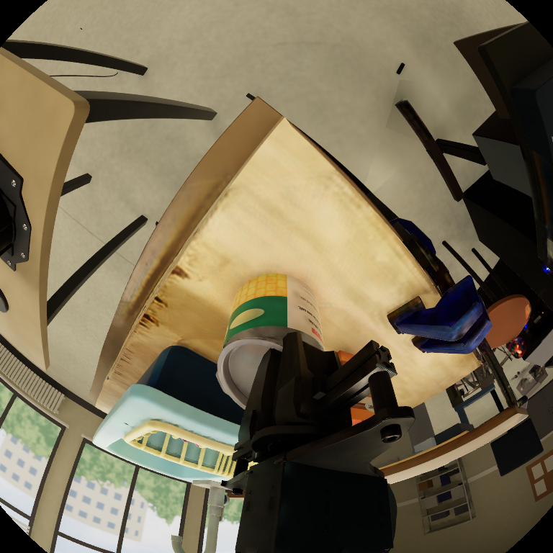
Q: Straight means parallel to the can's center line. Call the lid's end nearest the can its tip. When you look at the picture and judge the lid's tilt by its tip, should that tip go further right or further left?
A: The tip should go further left.
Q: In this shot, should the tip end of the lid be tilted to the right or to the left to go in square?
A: It should be tilted to the left.
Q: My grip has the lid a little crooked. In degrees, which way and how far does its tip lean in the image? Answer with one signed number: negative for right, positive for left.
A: -19°
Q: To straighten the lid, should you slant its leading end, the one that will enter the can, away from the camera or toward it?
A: toward
